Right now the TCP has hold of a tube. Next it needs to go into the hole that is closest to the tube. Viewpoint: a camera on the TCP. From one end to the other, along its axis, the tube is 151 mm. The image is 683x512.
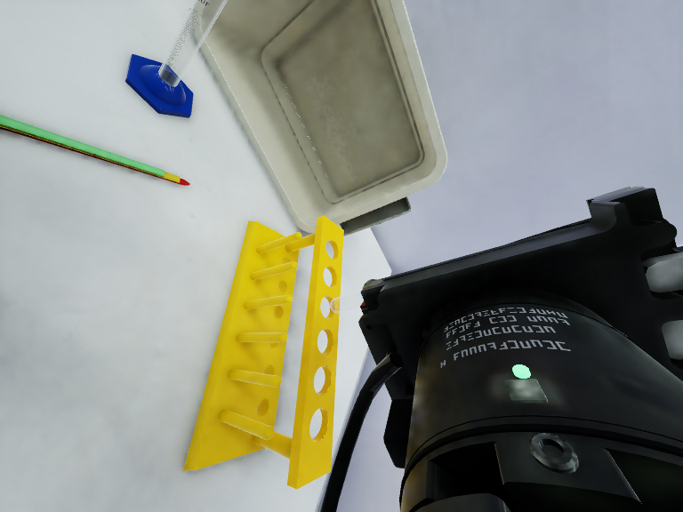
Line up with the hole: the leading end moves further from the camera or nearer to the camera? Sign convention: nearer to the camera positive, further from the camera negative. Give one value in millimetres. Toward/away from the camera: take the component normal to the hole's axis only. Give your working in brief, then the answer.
Leading end at (331, 306), hole at (328, 307)
Gap along the axis ≈ 3.8 mm
Pushed straight in, it lands at (328, 307)
Its miss has a component of 0.1 px further from the camera
Scale that way ≈ 0.65 px/mm
Offset = 0.1 / 0.65 = 0.2 mm
Answer: 0.2

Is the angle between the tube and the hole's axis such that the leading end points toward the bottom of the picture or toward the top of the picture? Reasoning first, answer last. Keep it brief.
Leading end at (331, 306)
30 mm back along its center line: (357, 300)
If it were straight, that would be at (356, 304)
The difference has a component of 3.7 px toward the top of the picture
At about 1.11 px/mm, that's 3.7 / 1.11 = 3.3 mm
Its rear end leans asin(3.3 / 30) = 6° that way, so its leading end points toward the bottom of the picture
Answer: Down

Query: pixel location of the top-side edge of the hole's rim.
(327, 295)

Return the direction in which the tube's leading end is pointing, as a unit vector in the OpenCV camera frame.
[-0.83, 0.31, 0.47]

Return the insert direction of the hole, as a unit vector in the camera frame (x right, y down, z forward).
[-0.80, 0.21, 0.57]
